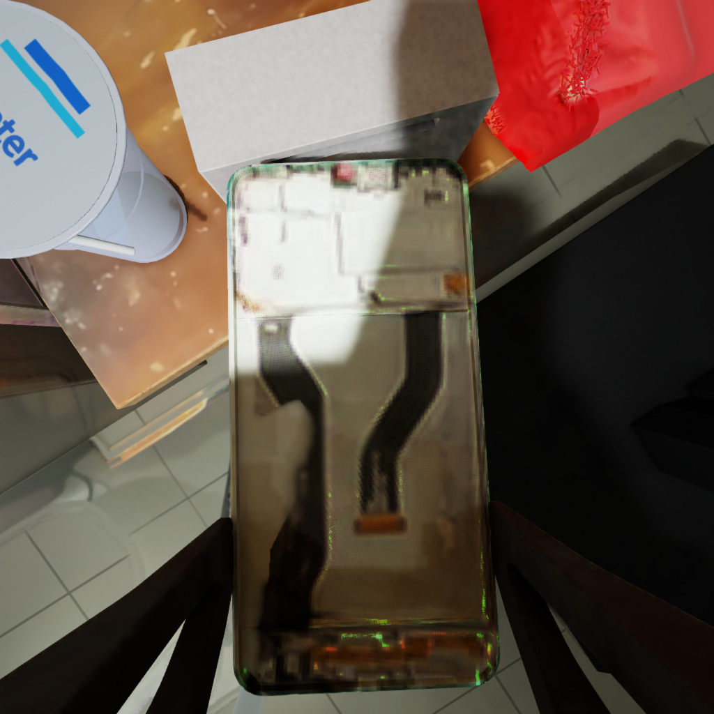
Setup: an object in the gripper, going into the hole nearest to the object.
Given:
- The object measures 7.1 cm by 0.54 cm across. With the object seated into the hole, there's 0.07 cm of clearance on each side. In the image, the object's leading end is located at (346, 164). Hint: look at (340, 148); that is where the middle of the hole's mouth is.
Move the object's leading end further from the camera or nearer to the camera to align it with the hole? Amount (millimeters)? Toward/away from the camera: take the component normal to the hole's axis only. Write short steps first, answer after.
Leading end at (346, 164), hole at (340, 148)
Gap along the axis ≈ 15.7 mm
Pushed straight in, it lands at (332, 112)
Its miss has a component of 36.3 px nearer to the camera
Scale that way ≈ 1.64 px/mm
Offset = 36.3 / 1.64 = 22.1 mm
Answer: further, 22.1 mm

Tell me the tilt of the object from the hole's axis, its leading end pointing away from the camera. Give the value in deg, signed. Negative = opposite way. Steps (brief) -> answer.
If it were straight, the object would be seen about 66° from end-on
It's seen about 58° from end-on
Its back end leans 66 - 58 = 8° nearer to the camera, so its leading end points further from the camera
Answer: 8

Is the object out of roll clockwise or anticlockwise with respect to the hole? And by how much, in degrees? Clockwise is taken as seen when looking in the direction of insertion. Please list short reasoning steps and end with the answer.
Across its leading end, its midline runs from (240, 168) to (452, 160)
Matched to the hole, that would run from (240, 167) to (451, 161)
So it's rolled about 1° anticlockwise
Answer: anticlockwise, 1°

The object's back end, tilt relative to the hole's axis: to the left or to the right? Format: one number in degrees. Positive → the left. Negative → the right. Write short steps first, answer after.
Leading end at (346, 164)
50 mm back along its center line: (353, 328)
If it were straight, that would be at (389, 325)
The difference has a component of 34.7 px to the left
At about 3.35 px/mm, that's 34.7 / 3.35 = 10.4 mm
Its back end leans asin(10.4 / 50) = 12° that way, so its leading end points to the right
Answer: 12
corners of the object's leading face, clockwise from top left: (237, 163), (454, 154), (449, 165), (242, 173)
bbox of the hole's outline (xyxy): [240, 117, 440, 177]
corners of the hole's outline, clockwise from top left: (240, 169), (440, 117), (435, 128), (245, 177)
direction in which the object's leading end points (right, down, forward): [-0.04, -1.00, 0.08]
